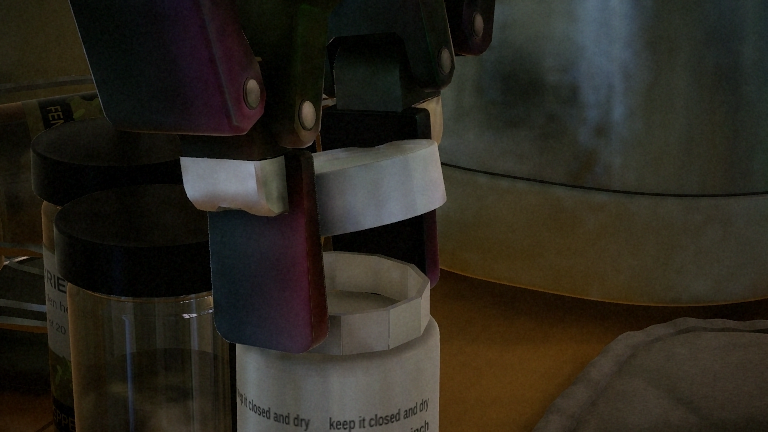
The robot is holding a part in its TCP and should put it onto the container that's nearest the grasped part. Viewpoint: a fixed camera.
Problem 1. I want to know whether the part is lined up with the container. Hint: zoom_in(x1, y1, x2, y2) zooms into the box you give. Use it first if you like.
zoom_in(220, 50, 590, 420)
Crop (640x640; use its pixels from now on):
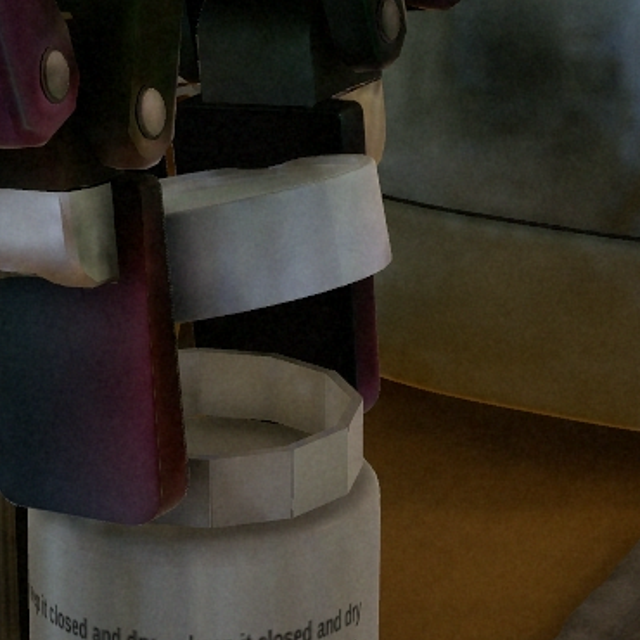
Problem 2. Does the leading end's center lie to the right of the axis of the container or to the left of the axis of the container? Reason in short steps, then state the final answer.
Leading end at (209, 293), container at (204, 401)
Gap along the axis ≈ 13.1 mm
Pushed straight on, it lands at (209, 403)
Its miss has a component of 5.8 px to the right
Scale that way ≈ 8.82 px/mm
Offset = 5.8 / 8.82 = 0.7 mm
So: Right
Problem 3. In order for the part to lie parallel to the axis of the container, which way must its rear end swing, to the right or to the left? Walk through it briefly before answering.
Leading end at (209, 293)
10 mm back along its center line: (193, 206)
If it were straight, that would be at (209, 208)
The difference has a component of 15.9 px to the left
At about 8.97 px/mm, that's 15.9 / 8.97 = 1.8 mm
Its rear end leans asin(1.8 / 10) = 10° that way, so its leading end points to the right
So: Right
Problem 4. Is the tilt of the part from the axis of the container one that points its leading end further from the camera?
No
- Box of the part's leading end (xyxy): [26, 253, 391, 336]
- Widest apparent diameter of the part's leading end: 371 px
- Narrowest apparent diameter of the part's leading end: 48 px
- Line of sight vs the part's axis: 83 degrees
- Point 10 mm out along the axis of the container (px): (203, 318)
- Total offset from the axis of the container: 0.8 mm
